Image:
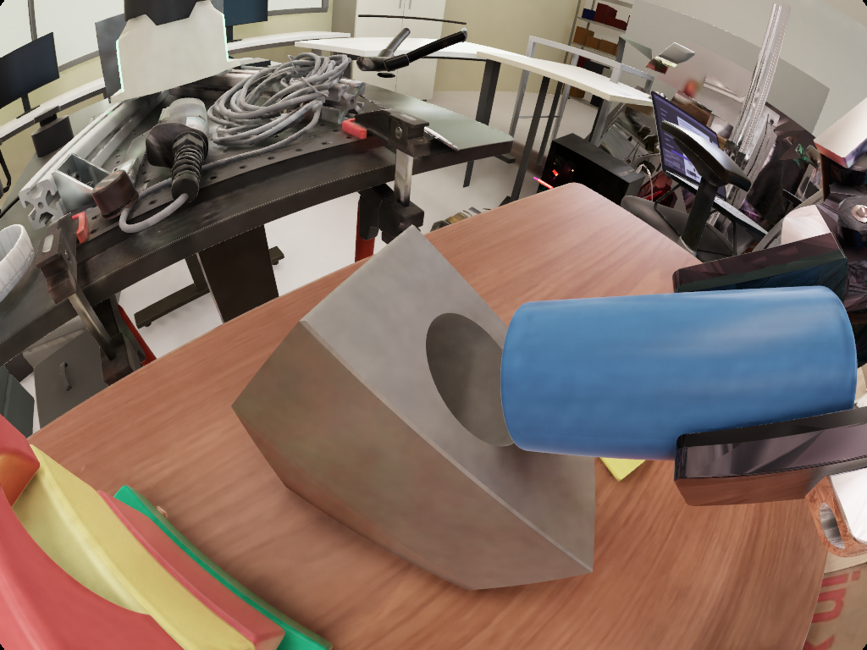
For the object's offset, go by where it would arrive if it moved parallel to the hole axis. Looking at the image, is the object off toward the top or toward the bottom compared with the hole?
It's off toward the bottom of the image.

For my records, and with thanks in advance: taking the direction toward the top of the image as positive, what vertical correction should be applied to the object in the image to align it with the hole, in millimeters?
+5.0 mm

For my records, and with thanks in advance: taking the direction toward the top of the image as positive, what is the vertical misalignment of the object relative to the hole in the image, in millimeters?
-5.0 mm

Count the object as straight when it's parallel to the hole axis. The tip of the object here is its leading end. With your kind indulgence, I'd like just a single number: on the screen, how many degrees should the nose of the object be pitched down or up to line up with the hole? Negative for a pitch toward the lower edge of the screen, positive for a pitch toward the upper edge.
-28°

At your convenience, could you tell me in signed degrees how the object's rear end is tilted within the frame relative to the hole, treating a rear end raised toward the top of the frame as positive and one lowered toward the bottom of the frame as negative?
-28°

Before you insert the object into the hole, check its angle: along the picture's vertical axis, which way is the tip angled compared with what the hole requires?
Up

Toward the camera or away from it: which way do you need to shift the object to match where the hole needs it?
Away

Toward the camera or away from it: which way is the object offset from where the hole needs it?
Toward
